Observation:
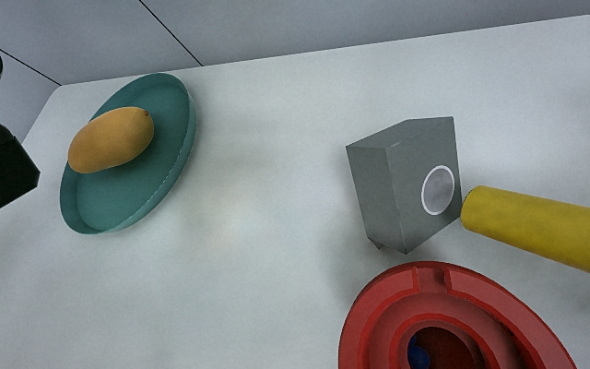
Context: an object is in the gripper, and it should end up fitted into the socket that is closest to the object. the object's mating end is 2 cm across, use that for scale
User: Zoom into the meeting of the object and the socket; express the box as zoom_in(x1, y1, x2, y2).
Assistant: zoom_in(370, 100, 590, 320)
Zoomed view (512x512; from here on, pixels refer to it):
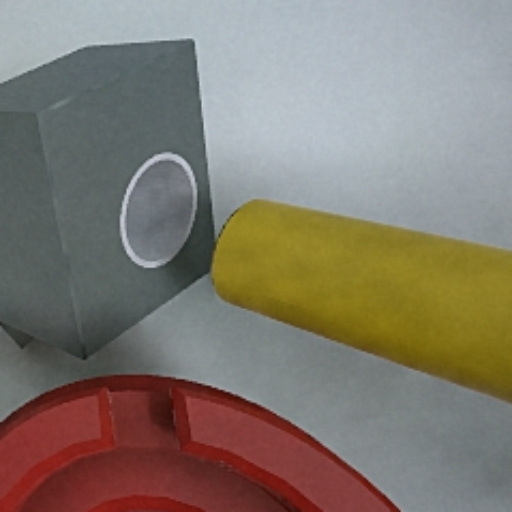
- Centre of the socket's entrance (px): (160, 211)
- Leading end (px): (243, 250)
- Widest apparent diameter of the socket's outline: 104 px
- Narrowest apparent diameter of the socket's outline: 65 px
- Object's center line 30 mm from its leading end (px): (459, 311)
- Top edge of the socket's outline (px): (172, 160)
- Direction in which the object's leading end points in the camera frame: [-0.45, -0.21, 0.87]
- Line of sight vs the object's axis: 63 degrees
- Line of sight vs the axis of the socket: 56 degrees
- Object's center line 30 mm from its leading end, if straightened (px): (462, 298)
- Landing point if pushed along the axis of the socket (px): (157, 231)
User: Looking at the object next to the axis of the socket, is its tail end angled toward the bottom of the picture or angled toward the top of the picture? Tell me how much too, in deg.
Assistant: Down, 4 degrees
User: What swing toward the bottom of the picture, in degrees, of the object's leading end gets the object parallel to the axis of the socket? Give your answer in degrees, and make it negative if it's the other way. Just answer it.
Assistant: 4
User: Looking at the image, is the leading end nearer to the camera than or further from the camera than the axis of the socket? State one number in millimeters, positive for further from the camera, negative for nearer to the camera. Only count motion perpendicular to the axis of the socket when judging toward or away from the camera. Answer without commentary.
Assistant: 0.8
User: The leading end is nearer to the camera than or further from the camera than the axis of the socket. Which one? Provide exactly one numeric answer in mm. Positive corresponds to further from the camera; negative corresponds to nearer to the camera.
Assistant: 0.8
